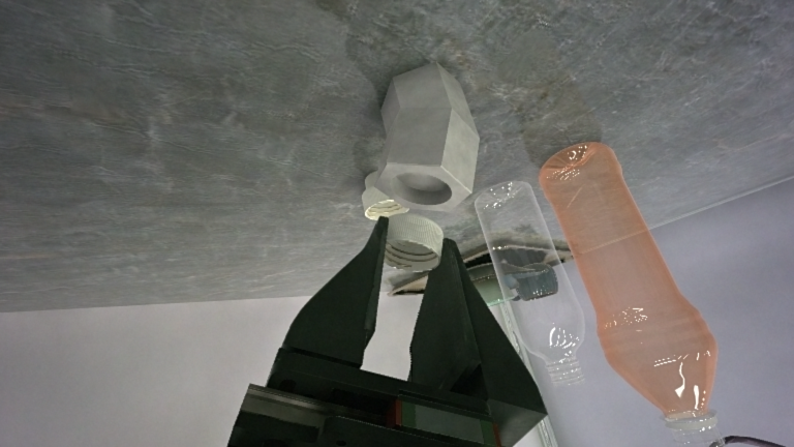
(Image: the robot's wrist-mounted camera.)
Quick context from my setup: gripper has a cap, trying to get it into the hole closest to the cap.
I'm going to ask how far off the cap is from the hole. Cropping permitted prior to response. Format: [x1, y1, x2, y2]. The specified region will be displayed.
[380, 150, 520, 290]
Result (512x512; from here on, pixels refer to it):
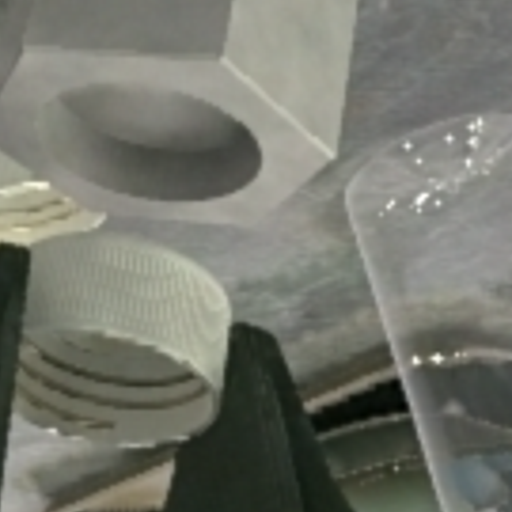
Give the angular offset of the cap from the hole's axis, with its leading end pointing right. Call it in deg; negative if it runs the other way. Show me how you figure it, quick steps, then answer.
Leading end at (116, 293)
10 mm back along its center line: (103, 361)
If it were straight, that would be at (101, 366)
The difference has a component of 1.3 px right
At about 8.12 px/mm, that's 1.3 / 8.12 = 0.2 mm
Its tail end leans asin(0.2 / 10) = 1° that way, so its leading end points left
Answer: -1
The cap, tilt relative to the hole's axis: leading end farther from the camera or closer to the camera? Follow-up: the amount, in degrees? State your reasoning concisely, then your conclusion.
Leading end at (116, 293)
10 mm back along its center line: (103, 361)
If it were straight, that would be at (101, 366)
The difference has a component of 4.1 px closer to the camera
At about 2.7 px/mm, that's 4.1 / 2.7 = 1.5 mm
Its tail end leans asin(1.5 / 10) = 9° that way, so its leading end points farther from the camera
Answer: 9° farther
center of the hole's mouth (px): (147, 146)
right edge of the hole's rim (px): (260, 169)
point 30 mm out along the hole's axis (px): (105, 354)
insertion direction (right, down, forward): [0.20, -0.90, 0.39]
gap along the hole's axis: 21.6 mm
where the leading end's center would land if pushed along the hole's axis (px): (146, 146)
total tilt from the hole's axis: 9°
